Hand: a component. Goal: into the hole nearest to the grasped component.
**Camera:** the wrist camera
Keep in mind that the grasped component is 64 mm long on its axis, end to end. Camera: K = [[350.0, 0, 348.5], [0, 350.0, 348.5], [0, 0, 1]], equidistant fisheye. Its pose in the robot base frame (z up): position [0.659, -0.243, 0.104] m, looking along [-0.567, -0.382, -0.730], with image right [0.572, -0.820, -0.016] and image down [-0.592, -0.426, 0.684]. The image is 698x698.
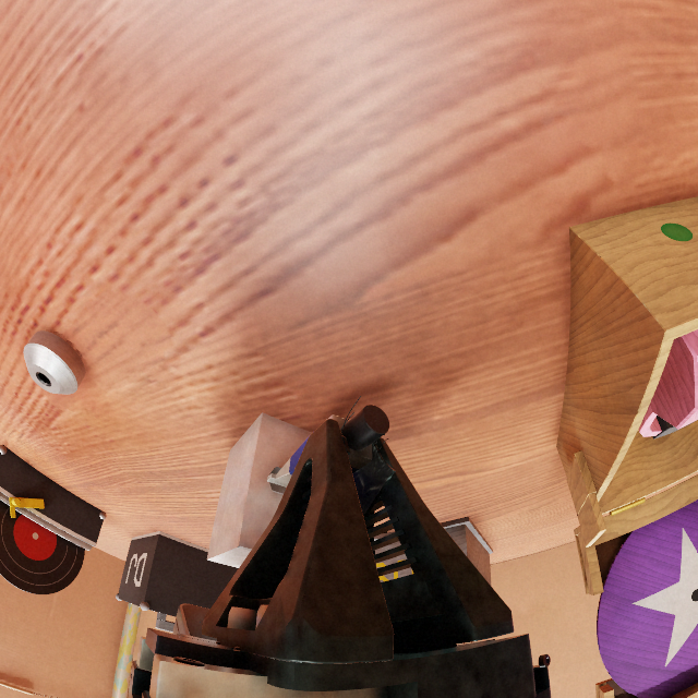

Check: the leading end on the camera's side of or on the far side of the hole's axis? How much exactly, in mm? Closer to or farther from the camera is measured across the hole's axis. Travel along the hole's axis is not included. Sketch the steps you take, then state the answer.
Leading end at [289, 486], hole at [291, 484]
Gap along the axis ≈ 1.9 mm
Pushed straight in, it lands at [287, 487]
Its miss has a component of 5.1 px towards the camera
Scale that way ≈ 1.8 px/mm
Offset = 5.1 / 1.8 = 2.8 mm
=> camera's side, 2.8 mm
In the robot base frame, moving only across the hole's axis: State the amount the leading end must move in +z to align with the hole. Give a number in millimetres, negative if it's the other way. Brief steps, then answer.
Move down in the image ≈ -0.1 mm, along [0.00, -0.73, 0.68]
Move away from the camera ≈ 2.8 mm, along [0.00, -0.68, -0.73]
z: -0.1 × 0.68 + 2.8 × -0.73 = -2.1 mm
=> -2.1
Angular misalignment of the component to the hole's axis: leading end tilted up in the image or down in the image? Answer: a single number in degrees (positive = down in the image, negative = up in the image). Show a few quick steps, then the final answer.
Leading end at [289, 486]
50 mm back along its center line: [352, 438]
If it were straight, that would be at [354, 440]
The difference has a component of 3.1 px up in the image
At about 2.86 px/mm, that's 3.1 / 2.86 = 1.1 mm
Its tail end leans asin(1.1 / 50) = 1° that way, so its leading end points down in the image
=> 1
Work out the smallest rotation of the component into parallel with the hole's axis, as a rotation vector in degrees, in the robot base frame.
[0, -1, -1]
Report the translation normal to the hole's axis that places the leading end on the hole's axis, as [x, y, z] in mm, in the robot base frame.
[0.0, -1.8, -2.2]
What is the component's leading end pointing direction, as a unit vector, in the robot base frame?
[-1.00, -0.02, 0.01]
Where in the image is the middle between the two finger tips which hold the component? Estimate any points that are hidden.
[347, 436]
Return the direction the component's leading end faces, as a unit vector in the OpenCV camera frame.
[-0.56, 0.61, 0.56]
